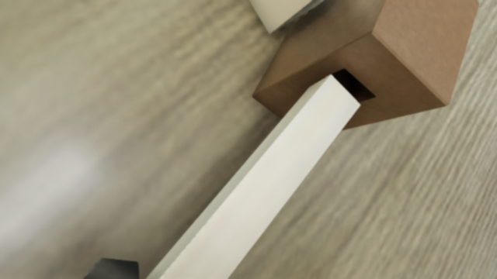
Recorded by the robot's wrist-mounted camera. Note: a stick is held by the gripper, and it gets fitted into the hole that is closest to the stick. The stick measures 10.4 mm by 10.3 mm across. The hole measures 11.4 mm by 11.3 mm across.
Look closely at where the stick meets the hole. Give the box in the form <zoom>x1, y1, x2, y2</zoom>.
<zoom>170, 0, 440, 270</zoom>
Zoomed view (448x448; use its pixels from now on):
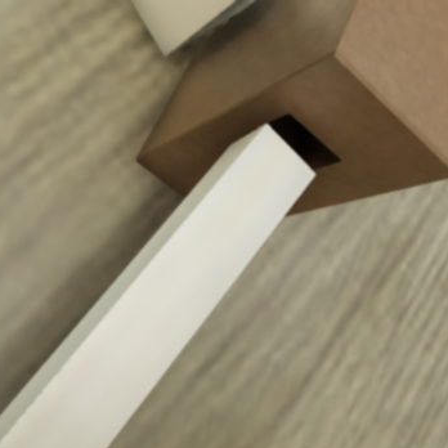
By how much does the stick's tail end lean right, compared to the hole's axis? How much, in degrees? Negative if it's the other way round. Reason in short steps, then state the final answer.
Leading end at x=272, y=158
30 mm back along its center line: x=147, y=312
If it were straight, that would be at x=190, y=339
The difference has a component of 50.1 px left
At about 7.75 px/mm, that's 50.1 / 7.75 = 6.5 mm
Its tail end leans asin(6.5 / 30) = 13° that way, so its leading end points right
Answer: -13
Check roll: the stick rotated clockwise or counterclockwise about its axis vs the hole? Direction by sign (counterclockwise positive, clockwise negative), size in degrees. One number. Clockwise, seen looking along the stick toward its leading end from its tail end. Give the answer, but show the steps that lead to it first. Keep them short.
Across its leading end, its midline runs from x=248, y=133 to x=295, y=182
Matched to the hole, that would run from x=250, y=132 to x=293, y=183
So it's rolled about 7° counterclockwise
Answer: +7
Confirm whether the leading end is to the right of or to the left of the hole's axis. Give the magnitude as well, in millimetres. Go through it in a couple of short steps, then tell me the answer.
Leading end at x=272, y=158, hole at x=288, y=148
Gap along the axis ≈ 3.3 mm
Pushed straight in, it lands at x=279, y=141
Its miss has a component of 10.7 px left
Scale that way ≈ 6.79 px/mm
Offset = 10.7 / 6.79 = 1.6 mm
Answer: left, 1.6 mm
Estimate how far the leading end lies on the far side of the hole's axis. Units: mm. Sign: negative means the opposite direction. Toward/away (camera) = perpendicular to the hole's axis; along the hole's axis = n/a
-0.8
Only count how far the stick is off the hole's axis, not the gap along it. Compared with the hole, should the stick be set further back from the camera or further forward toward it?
Further back
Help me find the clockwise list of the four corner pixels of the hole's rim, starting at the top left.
x=238, y=136, x=289, y=113, x=342, y=160, x=288, y=178
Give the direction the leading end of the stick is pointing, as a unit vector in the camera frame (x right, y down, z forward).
[0.62, -0.72, 0.31]
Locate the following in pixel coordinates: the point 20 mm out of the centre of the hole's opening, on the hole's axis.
x=238, y=260
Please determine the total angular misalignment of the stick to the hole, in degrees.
12°
